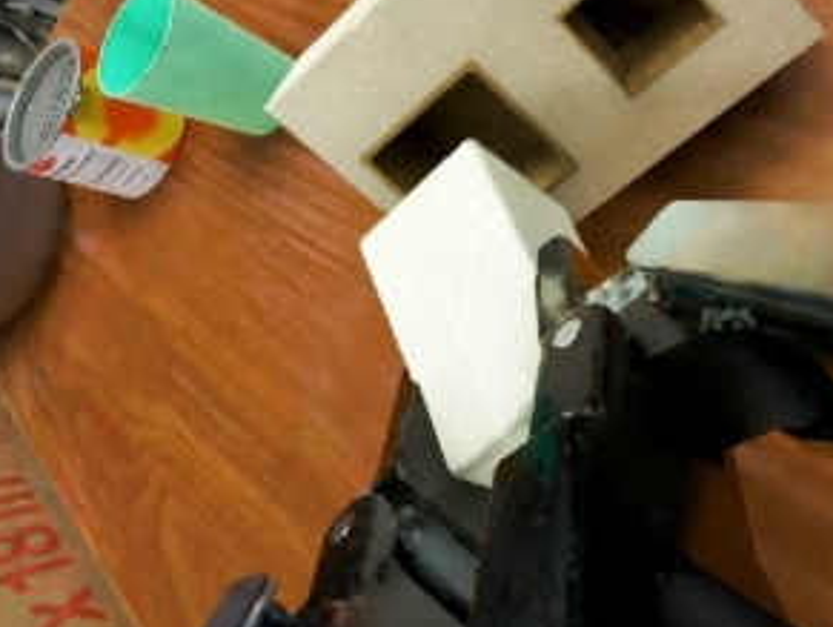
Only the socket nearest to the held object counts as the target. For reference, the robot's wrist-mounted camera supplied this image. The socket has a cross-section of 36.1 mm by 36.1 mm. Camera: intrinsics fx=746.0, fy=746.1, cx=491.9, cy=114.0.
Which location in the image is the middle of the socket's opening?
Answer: (469, 163)
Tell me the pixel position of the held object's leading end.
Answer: (464, 222)
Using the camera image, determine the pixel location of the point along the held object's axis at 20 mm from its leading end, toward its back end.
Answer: (492, 285)
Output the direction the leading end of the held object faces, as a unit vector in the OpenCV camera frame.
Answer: [-0.32, -0.54, 0.78]
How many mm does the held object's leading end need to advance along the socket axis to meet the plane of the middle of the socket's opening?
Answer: 20 mm
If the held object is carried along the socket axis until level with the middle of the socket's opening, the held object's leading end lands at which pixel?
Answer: (468, 179)
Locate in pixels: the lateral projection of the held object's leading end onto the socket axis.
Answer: (466, 205)
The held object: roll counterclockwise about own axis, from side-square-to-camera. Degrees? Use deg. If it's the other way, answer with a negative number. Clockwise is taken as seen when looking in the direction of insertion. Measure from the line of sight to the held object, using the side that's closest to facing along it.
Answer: 25
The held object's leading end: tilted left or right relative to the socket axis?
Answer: left
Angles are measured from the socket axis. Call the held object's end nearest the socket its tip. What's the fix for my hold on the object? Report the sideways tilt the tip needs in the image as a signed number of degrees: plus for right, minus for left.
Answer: 20°
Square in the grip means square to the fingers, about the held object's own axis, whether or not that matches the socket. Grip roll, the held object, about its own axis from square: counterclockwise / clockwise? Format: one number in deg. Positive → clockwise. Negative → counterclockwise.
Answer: -1
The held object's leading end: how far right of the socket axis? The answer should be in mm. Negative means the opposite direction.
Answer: 0
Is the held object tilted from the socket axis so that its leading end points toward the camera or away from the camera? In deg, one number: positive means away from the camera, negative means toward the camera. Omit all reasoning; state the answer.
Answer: -8
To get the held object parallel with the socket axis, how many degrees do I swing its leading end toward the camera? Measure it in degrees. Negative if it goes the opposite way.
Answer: -8
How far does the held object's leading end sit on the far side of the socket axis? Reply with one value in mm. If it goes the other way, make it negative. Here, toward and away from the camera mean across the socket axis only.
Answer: 4
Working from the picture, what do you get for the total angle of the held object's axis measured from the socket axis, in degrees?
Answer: 22
